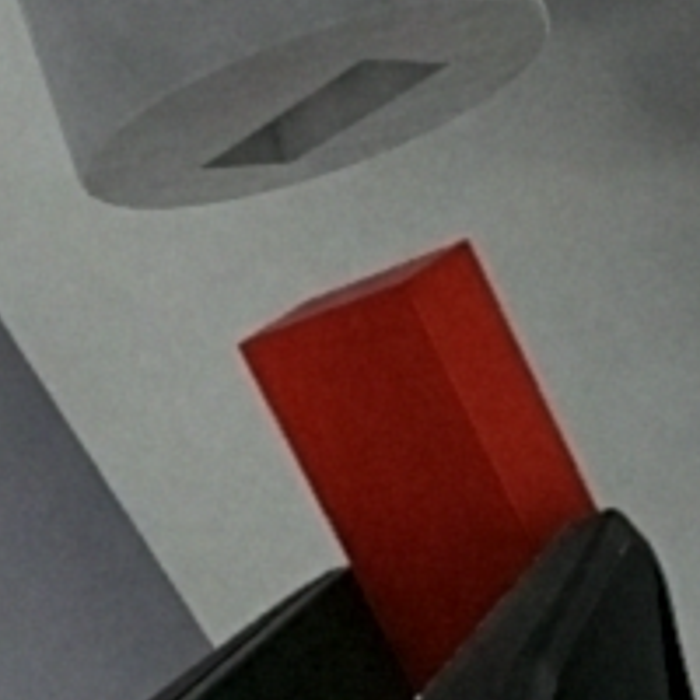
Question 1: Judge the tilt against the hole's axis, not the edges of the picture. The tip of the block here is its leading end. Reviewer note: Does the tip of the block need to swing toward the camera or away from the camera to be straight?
The tip needs to swing 14° away from the camera.

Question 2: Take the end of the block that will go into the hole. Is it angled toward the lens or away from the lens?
Toward the lens

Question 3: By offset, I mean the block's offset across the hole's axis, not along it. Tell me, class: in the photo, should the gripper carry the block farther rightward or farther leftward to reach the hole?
It should carry it farther rightward.

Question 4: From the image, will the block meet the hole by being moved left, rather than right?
No

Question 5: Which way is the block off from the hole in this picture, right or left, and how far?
Left, 4 mm

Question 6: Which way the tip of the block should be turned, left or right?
It should be turned to the right.

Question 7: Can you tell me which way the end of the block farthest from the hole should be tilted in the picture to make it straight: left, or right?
Left

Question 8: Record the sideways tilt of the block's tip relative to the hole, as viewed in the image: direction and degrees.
Left, 6°
